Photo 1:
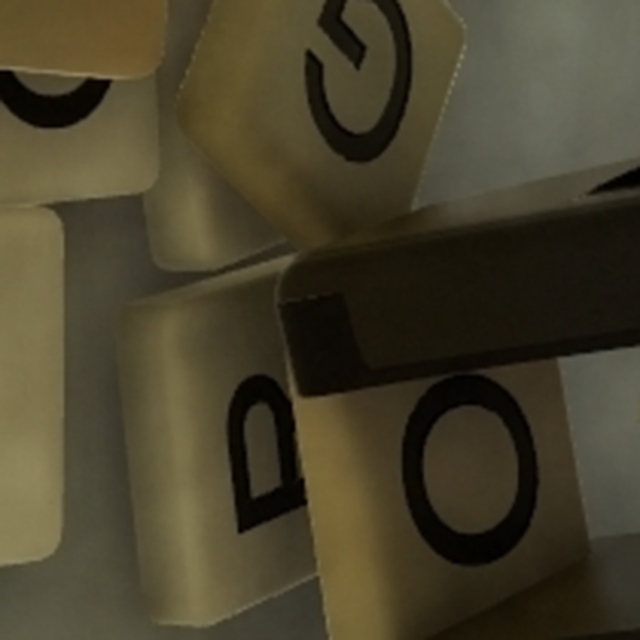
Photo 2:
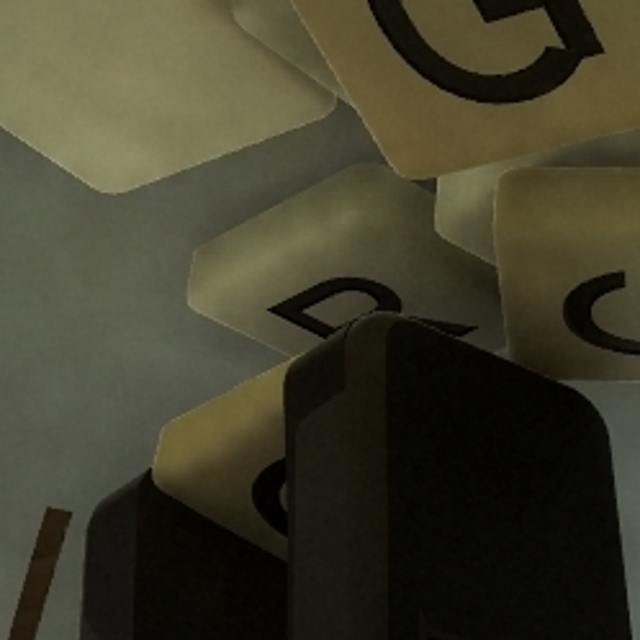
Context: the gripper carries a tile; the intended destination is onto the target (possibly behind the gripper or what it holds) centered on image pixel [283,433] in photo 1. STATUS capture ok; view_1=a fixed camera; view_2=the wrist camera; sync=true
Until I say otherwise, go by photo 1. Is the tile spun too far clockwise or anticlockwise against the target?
clockwise
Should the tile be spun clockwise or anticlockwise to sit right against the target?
anticlockwise
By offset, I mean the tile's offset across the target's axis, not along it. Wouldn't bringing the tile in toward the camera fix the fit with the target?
Yes
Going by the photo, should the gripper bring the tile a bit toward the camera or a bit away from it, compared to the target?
A bit toward the camera, 2.2 mm.
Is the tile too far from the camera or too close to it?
Too far from the camera, by 2.2 mm.
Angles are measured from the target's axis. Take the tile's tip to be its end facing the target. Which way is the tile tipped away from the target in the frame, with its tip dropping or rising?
dropping
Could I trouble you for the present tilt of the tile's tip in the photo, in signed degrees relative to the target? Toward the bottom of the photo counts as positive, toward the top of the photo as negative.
+6°
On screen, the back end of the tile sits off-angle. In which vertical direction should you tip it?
Down
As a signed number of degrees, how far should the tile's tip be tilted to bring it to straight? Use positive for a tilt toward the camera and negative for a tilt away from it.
+11°
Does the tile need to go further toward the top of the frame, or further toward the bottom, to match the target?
Further toward the top
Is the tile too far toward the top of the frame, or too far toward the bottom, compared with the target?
Too far toward the bottom
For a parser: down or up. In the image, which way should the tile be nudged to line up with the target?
up
